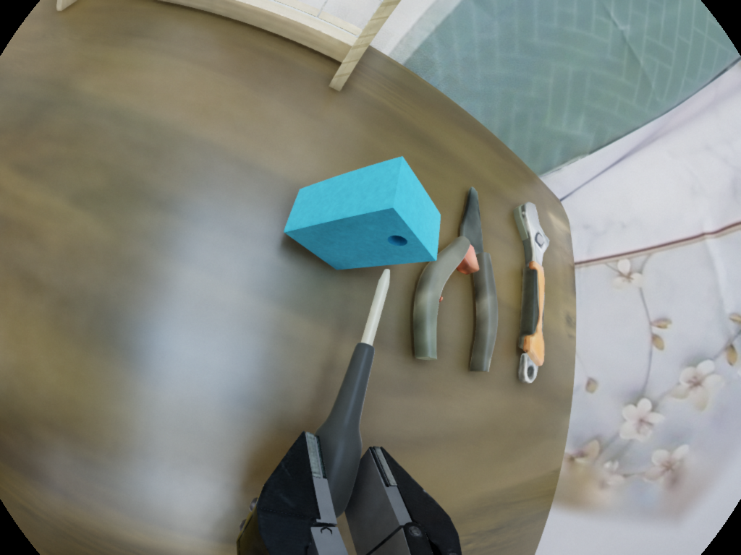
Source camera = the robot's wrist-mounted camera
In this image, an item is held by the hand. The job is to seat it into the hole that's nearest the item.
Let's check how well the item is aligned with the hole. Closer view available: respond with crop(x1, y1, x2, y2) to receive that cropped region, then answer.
crop(340, 210, 460, 330)
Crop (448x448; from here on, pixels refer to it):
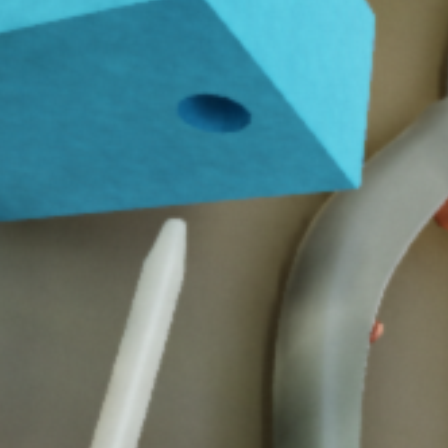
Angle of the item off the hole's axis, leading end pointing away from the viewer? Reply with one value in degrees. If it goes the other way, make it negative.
1
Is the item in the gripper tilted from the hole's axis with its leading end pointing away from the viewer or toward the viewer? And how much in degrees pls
Away, 1°
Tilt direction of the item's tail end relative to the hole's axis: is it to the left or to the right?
Left
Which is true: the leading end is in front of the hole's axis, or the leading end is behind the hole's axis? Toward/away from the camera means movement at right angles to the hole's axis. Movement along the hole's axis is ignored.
Behind
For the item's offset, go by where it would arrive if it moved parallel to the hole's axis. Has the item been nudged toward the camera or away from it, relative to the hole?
Away from it
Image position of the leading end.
(176, 223)
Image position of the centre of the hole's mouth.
(213, 114)
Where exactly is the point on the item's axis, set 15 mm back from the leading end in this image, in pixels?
(144, 339)
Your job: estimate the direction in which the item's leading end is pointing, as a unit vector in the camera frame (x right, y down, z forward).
[0.27, -0.88, 0.39]
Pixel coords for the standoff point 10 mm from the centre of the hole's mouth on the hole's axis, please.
(201, 187)
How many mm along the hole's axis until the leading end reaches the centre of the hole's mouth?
13.9 mm
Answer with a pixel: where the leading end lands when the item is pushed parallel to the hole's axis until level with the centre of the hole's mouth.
(195, 121)
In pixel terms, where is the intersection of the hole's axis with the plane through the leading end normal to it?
(195, 217)
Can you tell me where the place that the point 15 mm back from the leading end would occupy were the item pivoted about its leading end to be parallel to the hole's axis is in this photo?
(154, 343)
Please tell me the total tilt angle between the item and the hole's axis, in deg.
5°
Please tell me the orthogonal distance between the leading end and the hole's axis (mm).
3.3 mm
